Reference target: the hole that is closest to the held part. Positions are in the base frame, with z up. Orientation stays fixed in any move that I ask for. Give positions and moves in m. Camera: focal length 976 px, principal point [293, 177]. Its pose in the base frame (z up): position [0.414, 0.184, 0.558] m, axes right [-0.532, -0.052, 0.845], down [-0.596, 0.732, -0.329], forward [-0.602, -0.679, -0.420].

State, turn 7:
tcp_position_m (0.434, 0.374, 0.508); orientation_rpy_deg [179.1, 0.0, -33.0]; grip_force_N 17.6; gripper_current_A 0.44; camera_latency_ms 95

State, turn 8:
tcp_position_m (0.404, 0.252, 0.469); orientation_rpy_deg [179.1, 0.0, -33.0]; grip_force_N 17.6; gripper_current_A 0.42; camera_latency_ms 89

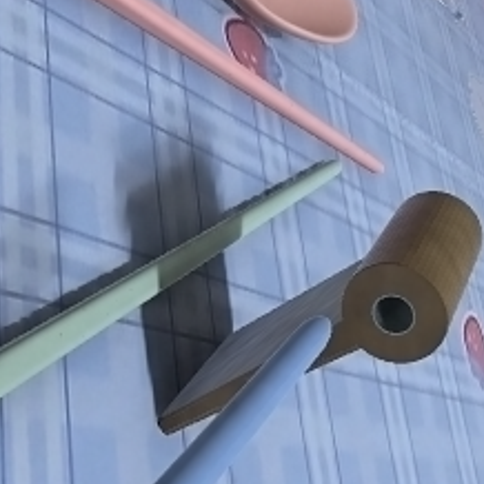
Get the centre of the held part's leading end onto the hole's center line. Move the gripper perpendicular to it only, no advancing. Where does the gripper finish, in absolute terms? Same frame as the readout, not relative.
(0.396, 0.257, 0.472)
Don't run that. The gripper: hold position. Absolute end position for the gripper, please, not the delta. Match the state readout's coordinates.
(0.404, 0.252, 0.469)
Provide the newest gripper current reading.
0.42 A
